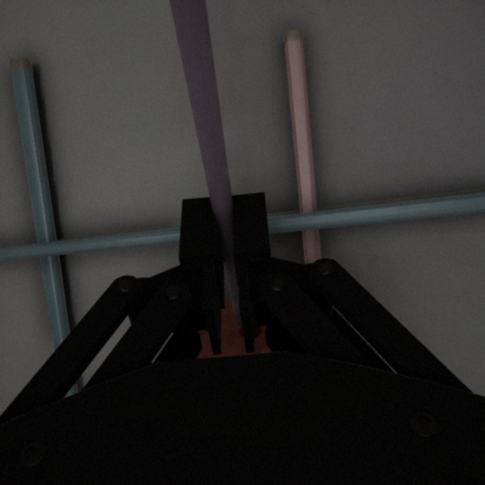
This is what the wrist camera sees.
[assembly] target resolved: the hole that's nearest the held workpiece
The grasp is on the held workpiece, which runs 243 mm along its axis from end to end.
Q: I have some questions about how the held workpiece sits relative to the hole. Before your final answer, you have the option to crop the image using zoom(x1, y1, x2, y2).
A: zoom(180, 240, 300, 360)
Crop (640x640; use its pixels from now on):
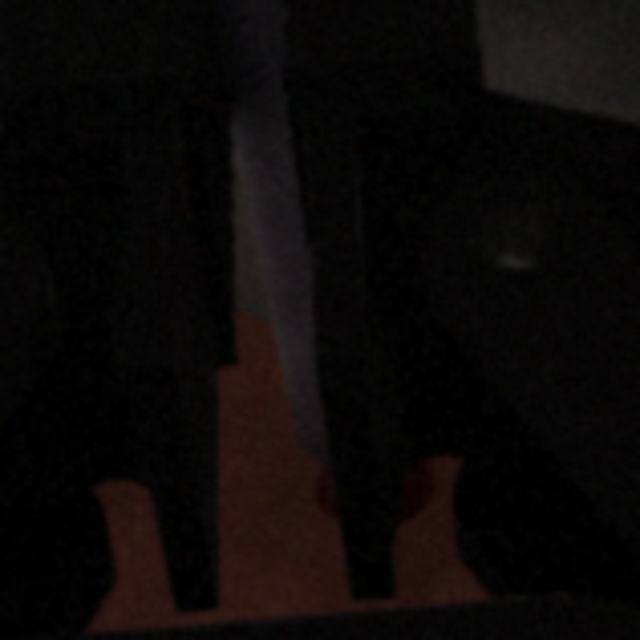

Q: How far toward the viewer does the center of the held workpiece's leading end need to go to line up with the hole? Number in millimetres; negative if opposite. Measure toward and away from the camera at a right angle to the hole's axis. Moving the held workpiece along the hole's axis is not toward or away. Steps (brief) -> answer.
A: Leading end at [331, 445], hole at [375, 484]
Gap along the axis ≈ 1.5 mm
Pushed straight in, it lands at [334, 464]
Its miss has a component of 25.7 px away from the viewer
Scale that way ≈ 13.16 px/mm
Offset = 25.7 / 13.16 = 2.0 mm
Final answer: 2.0

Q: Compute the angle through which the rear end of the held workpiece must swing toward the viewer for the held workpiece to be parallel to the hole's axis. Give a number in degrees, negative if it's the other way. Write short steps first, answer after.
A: If it were straight, the held workpiece would be seen about 45° from end-on
It's seen about 32° from end-on
Its rear end leans 45 - 32 = 13° toward the viewer, so its leading end points away from the viewer
Final answer: -13
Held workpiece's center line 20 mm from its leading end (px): [295, 233]
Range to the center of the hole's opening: 17.2 cm
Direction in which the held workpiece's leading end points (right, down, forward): [0.09, 0.64, 0.76]
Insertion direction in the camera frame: [0.11, 0.79, 0.61]
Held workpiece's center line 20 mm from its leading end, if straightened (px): [288, 171]
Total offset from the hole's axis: 2.9 mm
